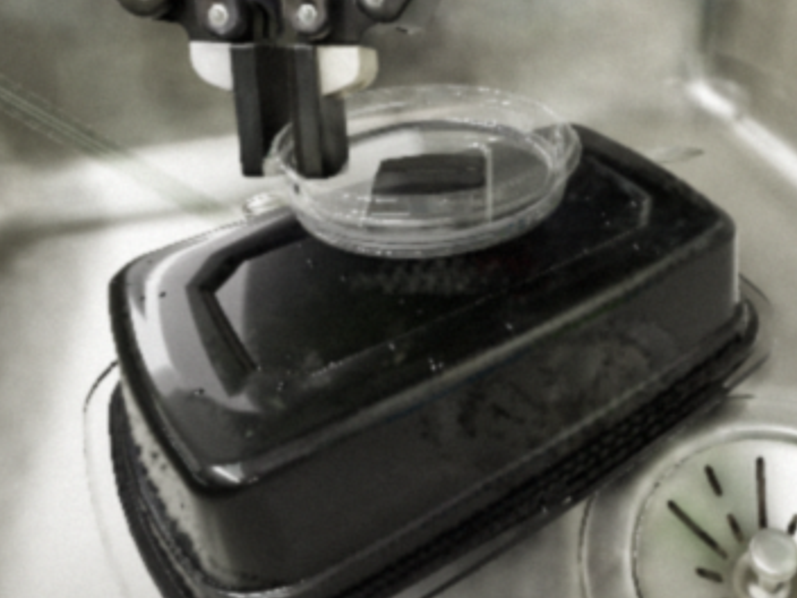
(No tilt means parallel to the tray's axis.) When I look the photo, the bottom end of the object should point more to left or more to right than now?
right
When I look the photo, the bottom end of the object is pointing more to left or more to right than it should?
left
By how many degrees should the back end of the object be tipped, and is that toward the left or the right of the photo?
1.8°, toward the left.
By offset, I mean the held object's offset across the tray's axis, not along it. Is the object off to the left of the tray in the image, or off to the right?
It's off to the left.
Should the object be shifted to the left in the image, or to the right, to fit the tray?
It should be shifted to the right.
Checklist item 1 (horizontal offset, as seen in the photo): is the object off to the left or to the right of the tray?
Left
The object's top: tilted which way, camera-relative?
Away from the camera.
